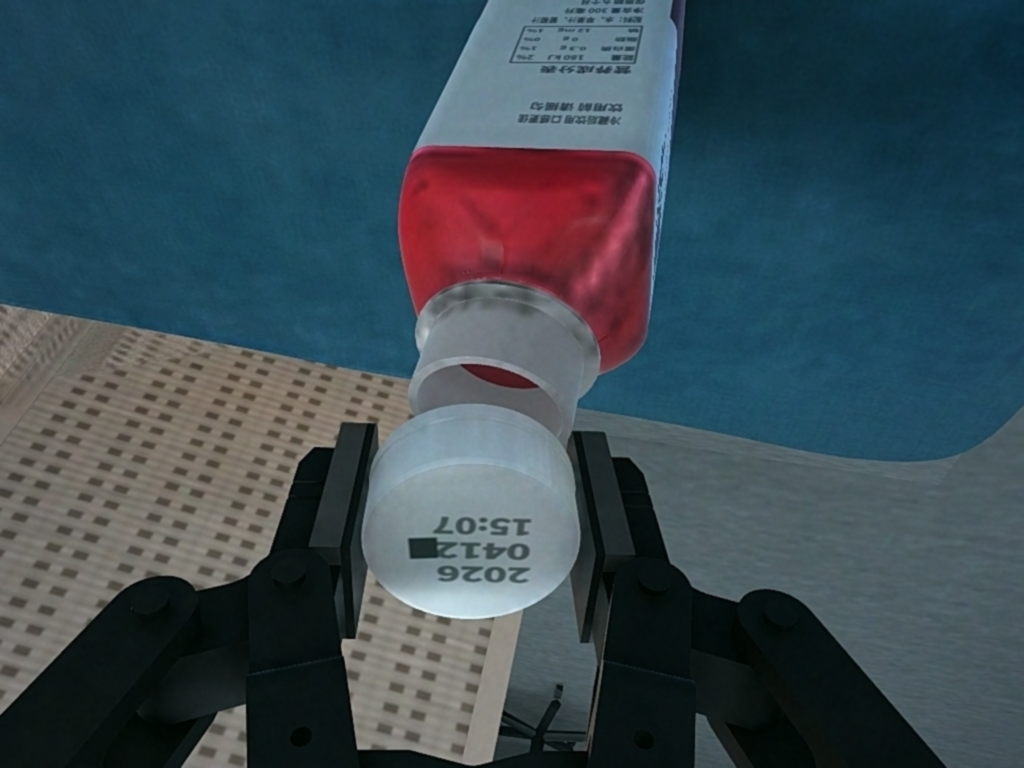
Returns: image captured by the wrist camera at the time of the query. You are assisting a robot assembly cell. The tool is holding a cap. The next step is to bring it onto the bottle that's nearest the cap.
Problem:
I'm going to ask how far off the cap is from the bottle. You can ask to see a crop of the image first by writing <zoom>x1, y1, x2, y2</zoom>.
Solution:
<zoom>260, 290, 640, 670</zoom>
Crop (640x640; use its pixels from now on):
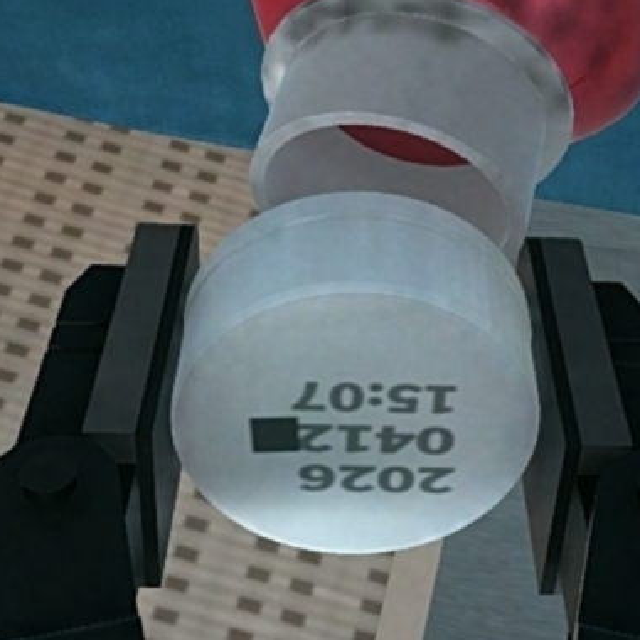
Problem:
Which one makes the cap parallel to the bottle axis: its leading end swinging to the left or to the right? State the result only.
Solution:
right
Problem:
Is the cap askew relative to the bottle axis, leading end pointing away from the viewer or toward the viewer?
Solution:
away
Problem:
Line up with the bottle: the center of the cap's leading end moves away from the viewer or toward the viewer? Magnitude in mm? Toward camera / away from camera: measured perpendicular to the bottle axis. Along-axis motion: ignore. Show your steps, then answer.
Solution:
Leading end at x=357, y=331, bottle at x=385, y=209
Gap along the axis ≈ 13.0 mm
Pushed straight on, it lands at x=381, y=242
Its miss has a component of 32.9 px away from the viewer
Scale that way ≈ 4.75 px/mm
Offset = 32.9 / 4.75 = 6.9 mm
Final answer: toward, 6.9 mm
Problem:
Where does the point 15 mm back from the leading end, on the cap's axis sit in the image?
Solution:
x=356, y=423
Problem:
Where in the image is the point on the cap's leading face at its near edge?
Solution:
x=385, y=191
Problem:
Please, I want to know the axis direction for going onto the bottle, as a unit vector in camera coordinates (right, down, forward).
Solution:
[0.20, -0.76, 0.62]
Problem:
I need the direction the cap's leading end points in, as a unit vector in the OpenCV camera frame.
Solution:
[-0.04, -0.55, 0.84]
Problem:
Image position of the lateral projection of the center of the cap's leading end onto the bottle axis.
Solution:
x=360, y=299
